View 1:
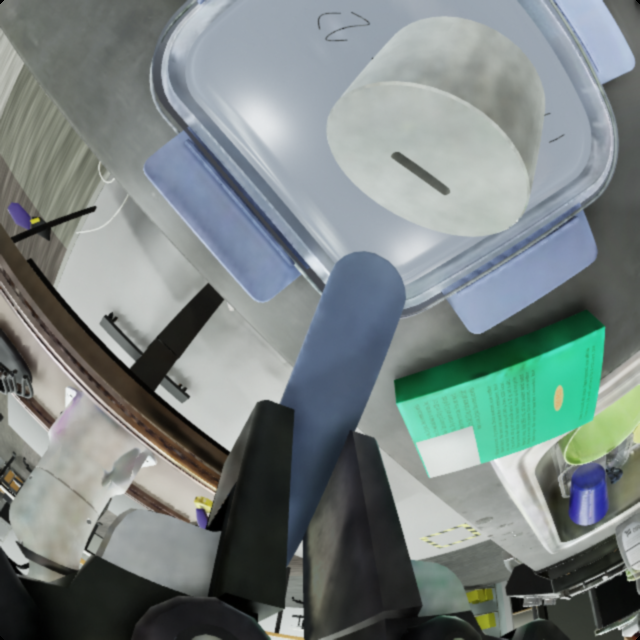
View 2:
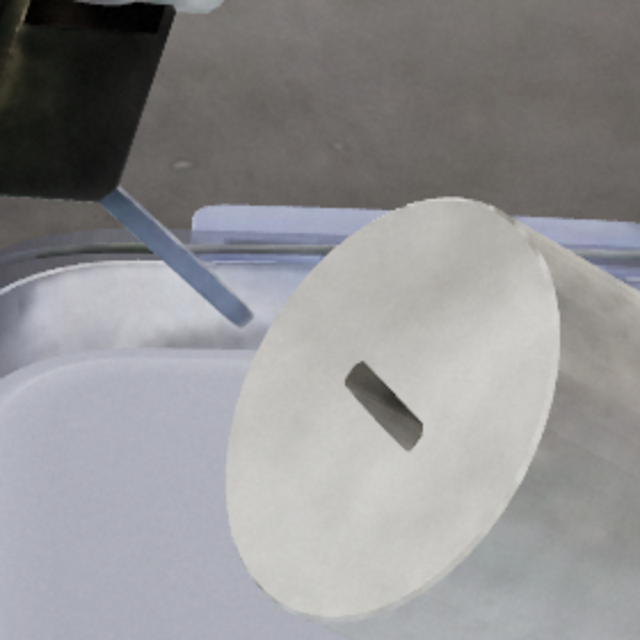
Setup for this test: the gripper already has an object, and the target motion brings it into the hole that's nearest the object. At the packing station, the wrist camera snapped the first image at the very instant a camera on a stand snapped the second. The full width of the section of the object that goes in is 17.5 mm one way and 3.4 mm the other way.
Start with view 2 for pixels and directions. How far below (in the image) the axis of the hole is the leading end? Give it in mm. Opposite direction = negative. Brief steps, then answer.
Leading end at (235, 308), hole at (383, 405)
Gap along the axis ≈ 27.5 mm
Pushed straight in, it lands at (391, 390)
Its miss has a component of 17.0 px up in the image
Scale that way ≈ 8.07 px/mm
Offset = 17.0 / 8.07 = 2.1 mm
So: -2.1
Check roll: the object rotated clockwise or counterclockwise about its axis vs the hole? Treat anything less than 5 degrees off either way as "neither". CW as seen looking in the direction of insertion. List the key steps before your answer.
Across its leading end, its midline runs from (228, 316) to (242, 300)
Matched to the hole, that would run from (227, 316) to (242, 300)
So it's rolled about 1° counterclockwise
So: neither
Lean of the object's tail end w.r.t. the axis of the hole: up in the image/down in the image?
up
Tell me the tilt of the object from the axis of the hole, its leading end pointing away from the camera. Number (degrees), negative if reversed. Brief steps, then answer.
If it were straight, the object would be seen about 52° from end-on
It's seen about 47° from end-on
Its tail end leans 52 - 47 = 5° toward the camera, so its leading end points away from the camera
So: 5
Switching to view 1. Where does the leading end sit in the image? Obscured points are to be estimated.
(379, 257)
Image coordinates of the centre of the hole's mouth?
(421, 173)
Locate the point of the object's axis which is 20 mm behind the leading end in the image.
(348, 340)
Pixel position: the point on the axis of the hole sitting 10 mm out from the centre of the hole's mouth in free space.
(407, 201)
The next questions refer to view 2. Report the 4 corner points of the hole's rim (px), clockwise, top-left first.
(360, 357), (427, 428), (408, 455), (341, 383)
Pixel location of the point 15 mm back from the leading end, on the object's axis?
(162, 247)
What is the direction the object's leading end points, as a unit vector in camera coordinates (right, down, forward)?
[0.53, 0.45, 0.72]
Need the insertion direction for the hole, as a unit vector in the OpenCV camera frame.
[0.67, 0.34, 0.66]
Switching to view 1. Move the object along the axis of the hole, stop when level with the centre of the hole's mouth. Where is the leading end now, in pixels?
(423, 169)
